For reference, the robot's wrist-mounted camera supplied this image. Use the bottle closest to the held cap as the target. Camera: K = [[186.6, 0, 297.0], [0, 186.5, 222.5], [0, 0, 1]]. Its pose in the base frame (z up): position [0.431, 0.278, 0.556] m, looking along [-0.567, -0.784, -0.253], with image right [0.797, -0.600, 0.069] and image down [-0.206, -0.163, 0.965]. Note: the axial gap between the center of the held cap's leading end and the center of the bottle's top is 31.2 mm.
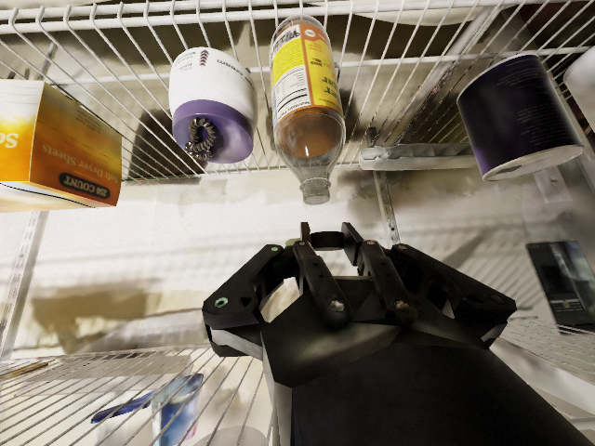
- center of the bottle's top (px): (316, 200)
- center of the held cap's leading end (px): (326, 234)
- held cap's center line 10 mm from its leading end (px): (327, 246)
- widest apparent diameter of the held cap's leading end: 35 px
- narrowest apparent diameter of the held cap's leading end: 7 px
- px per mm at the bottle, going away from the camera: 0.4
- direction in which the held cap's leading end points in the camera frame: [-0.01, -0.97, 0.25]
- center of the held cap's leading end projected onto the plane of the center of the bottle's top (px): (322, 200)
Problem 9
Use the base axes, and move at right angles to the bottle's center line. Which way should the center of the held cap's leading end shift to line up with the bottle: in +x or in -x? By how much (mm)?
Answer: -x, 4 mm
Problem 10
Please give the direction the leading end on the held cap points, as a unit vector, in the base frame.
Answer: [0.05, -0.03, -1.00]
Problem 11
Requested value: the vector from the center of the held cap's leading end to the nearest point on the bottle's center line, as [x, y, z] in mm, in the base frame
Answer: [-4.1, 4.0, 0.0]
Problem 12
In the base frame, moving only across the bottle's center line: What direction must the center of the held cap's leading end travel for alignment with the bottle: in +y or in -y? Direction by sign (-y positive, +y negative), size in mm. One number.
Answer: -4
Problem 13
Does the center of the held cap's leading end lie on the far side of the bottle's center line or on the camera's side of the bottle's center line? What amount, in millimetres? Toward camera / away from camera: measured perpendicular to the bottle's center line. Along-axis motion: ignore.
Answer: Can't tell exactly from this view: probably between 8 mm to the camera's side and 3 mm to the far side. I'd look again from closer, or from another side.
